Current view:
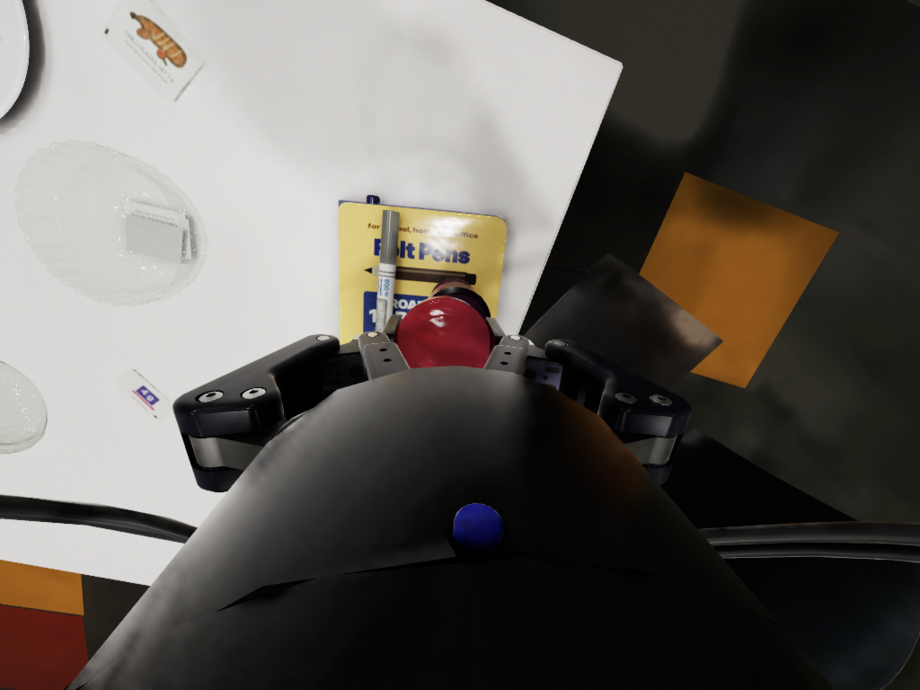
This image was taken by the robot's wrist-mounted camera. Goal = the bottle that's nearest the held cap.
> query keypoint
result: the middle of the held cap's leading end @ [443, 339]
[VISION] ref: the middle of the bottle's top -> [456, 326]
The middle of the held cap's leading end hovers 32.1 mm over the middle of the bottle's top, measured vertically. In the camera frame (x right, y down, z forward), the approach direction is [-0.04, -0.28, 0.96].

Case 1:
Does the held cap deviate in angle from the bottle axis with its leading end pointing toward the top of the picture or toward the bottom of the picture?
Down

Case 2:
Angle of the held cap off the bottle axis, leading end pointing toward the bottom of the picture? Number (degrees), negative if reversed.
5

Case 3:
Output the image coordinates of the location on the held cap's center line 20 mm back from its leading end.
[443, 347]

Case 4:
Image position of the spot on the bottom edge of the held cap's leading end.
[443, 381]

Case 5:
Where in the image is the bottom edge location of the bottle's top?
[456, 356]

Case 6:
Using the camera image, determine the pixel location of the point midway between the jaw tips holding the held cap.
[443, 331]

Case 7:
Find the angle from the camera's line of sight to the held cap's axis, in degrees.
10°

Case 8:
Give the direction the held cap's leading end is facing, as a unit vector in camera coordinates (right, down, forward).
[-0.06, -0.20, 0.98]

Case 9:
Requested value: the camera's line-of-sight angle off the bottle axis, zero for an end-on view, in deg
13°

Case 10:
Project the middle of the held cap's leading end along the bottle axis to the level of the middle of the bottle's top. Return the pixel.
[443, 326]
